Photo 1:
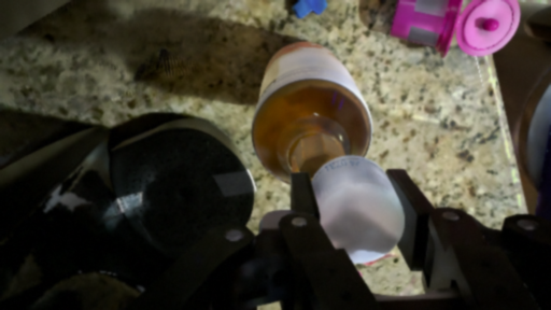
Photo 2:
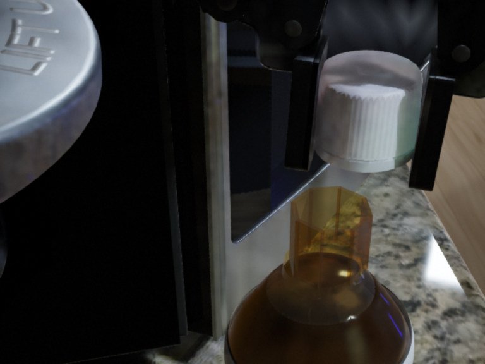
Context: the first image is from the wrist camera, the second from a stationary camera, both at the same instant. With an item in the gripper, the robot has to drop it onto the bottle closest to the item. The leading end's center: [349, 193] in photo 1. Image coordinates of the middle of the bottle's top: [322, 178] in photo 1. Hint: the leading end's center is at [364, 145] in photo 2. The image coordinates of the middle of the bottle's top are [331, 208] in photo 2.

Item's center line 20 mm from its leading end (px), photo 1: [356, 219]
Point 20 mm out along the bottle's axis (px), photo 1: [326, 201]
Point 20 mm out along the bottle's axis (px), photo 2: [334, 153]
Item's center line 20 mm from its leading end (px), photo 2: [368, 85]
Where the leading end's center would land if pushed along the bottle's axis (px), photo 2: [360, 204]
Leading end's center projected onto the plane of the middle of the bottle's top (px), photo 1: [343, 170]

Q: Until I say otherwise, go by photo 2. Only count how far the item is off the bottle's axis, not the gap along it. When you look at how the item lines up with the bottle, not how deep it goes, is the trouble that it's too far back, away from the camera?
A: Yes

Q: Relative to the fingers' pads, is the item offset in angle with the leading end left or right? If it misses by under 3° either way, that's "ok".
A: Right

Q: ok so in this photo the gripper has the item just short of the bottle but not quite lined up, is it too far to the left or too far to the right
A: too far to the right

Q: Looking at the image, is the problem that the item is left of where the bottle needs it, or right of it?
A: It's right of it.

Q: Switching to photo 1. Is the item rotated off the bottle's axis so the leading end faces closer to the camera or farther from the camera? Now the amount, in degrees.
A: Farther, 1°

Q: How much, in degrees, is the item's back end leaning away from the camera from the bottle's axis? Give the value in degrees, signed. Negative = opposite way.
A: -1

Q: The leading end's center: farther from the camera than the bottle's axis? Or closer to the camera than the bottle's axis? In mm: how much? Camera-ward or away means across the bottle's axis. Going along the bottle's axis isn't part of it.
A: Closer, 2 mm

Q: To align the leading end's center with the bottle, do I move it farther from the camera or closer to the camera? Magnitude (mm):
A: Farther, 2 mm
